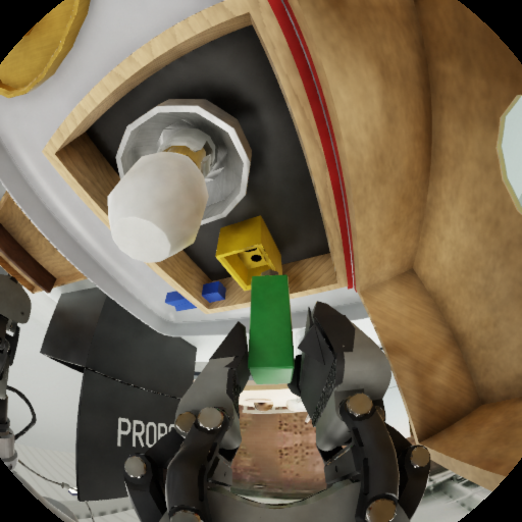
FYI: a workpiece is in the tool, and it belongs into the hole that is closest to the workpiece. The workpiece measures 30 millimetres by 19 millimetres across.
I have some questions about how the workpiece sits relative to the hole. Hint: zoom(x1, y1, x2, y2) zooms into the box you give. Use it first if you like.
zoom(180, 240, 370, 430)
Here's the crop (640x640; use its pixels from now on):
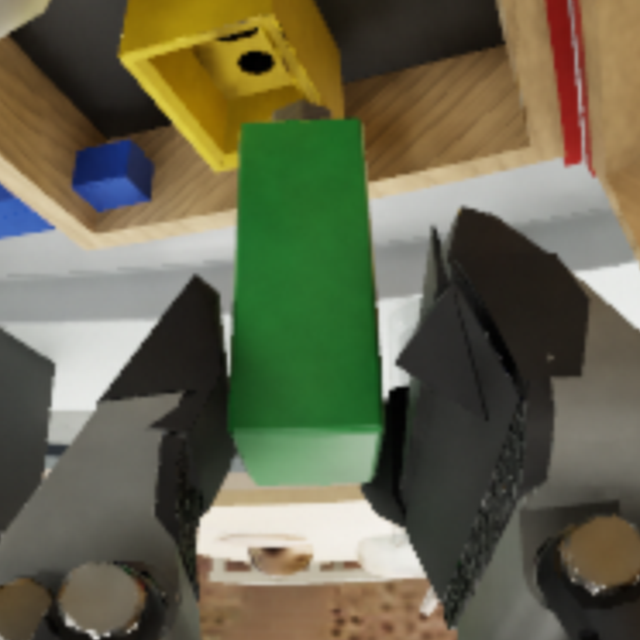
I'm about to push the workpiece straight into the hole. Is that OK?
No. Tilt the workpiece's rear end 4.1 degrees away from the viewer, pivoting on its leading end. Twist it 17.3 degrees anticlockwise, as seen from its rear end. Shift the workpiece 11 mm to the left and 3 mm toward the viewer. Then slide it straight in.
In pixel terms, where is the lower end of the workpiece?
(303, 139)
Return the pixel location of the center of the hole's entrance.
(239, 104)
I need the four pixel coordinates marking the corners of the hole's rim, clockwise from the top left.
(136, 62), (263, 27), (330, 141), (221, 165)
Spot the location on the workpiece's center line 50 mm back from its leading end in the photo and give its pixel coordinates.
(309, 420)
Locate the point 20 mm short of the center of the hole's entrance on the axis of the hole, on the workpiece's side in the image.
(236, 205)
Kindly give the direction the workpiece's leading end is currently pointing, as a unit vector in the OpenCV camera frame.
[0.01, -0.72, 0.69]
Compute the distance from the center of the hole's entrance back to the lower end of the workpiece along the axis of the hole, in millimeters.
5 mm
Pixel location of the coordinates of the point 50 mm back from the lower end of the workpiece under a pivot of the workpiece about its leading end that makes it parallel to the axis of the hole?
(311, 427)
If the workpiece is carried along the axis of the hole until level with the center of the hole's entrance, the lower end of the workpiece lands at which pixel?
(302, 115)
